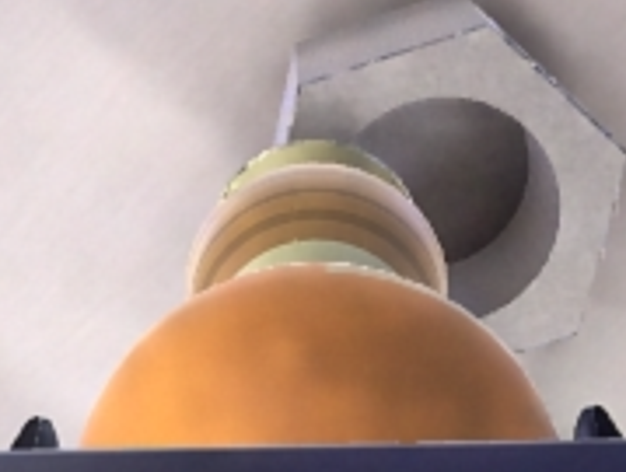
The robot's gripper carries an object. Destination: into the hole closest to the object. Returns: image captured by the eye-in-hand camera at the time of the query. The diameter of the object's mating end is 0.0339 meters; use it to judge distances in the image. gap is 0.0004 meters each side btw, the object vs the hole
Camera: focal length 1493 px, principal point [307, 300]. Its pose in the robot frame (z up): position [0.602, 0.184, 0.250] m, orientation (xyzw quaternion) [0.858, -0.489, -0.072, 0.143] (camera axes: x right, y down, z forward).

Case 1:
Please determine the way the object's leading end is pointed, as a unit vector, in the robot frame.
[0.02, -0.01, -1.00]
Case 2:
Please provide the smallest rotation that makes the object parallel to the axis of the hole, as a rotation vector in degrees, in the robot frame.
[0, 1, 0]
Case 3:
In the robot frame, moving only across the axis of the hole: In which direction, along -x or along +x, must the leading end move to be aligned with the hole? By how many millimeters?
+x, 12 mm
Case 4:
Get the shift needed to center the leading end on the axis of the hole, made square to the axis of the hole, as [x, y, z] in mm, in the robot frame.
[11.6, -14.9, 0.0]
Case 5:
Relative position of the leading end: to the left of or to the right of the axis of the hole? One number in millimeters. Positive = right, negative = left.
-19
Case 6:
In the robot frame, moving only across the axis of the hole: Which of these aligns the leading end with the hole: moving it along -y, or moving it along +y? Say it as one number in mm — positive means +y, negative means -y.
-15
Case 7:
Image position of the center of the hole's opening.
[442, 214]
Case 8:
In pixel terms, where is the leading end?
[315, 242]
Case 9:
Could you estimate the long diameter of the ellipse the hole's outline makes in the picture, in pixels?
238 px
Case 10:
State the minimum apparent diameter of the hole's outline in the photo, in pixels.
226 px
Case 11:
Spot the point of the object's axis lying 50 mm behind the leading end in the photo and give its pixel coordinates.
[317, 374]
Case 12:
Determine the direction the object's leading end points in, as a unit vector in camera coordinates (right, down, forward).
[0.00, -0.33, 0.94]
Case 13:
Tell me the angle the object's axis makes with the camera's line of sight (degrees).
17°
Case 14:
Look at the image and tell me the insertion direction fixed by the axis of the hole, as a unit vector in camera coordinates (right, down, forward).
[-0.02, -0.32, 0.95]
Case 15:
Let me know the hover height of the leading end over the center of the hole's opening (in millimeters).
6 mm
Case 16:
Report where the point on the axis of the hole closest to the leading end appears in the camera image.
[447, 225]
